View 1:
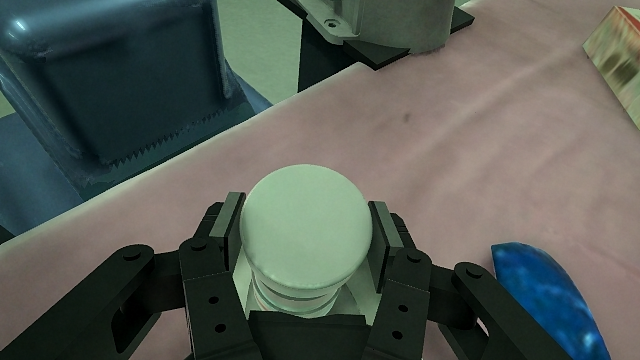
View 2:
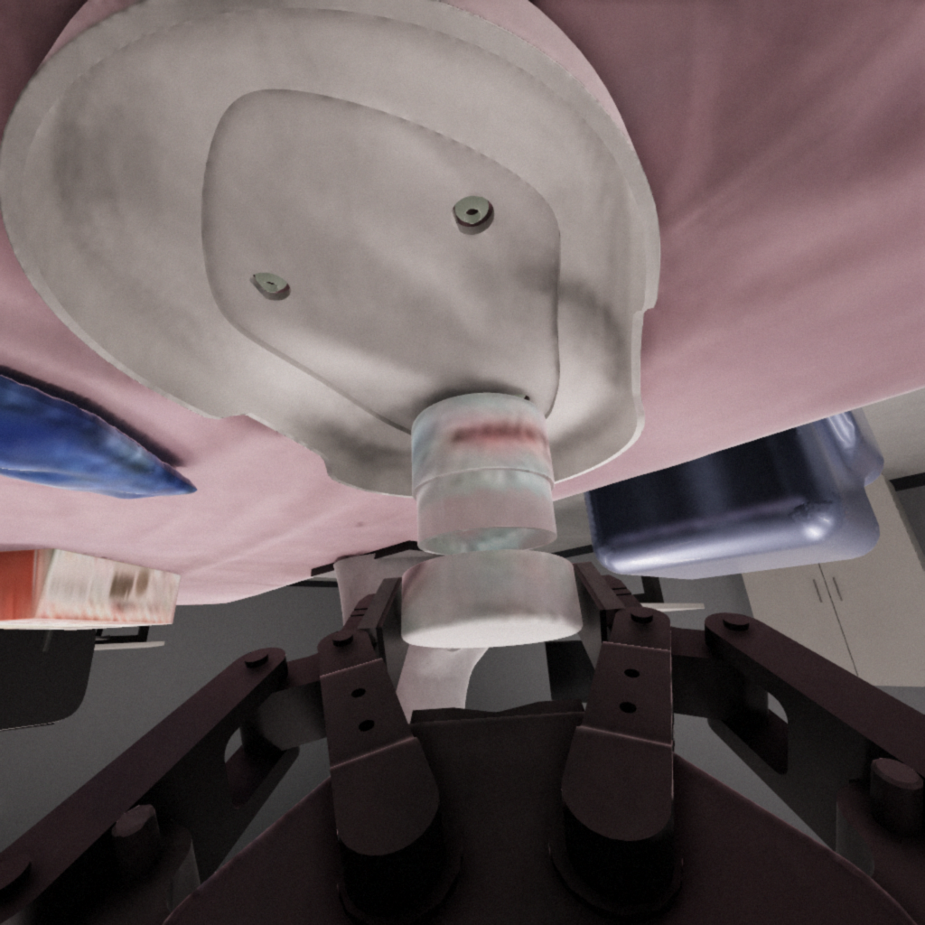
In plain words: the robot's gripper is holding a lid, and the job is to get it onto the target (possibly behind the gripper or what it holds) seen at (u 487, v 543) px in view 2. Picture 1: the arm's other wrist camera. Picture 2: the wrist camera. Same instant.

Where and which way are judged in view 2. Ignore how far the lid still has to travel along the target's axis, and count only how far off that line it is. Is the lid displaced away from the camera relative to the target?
Yes
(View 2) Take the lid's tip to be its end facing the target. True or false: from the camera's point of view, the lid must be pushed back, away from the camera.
False
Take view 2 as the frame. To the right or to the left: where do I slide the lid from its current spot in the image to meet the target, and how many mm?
To the right, 0.8 mm
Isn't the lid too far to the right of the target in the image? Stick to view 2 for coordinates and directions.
No
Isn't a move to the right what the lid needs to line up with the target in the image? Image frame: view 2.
Yes
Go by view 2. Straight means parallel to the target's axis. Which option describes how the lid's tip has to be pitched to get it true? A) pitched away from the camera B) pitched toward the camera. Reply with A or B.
B
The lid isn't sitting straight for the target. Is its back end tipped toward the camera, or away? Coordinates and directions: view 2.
Toward
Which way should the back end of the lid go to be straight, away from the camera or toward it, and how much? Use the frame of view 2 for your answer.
Away from the camera, 7 degrees.
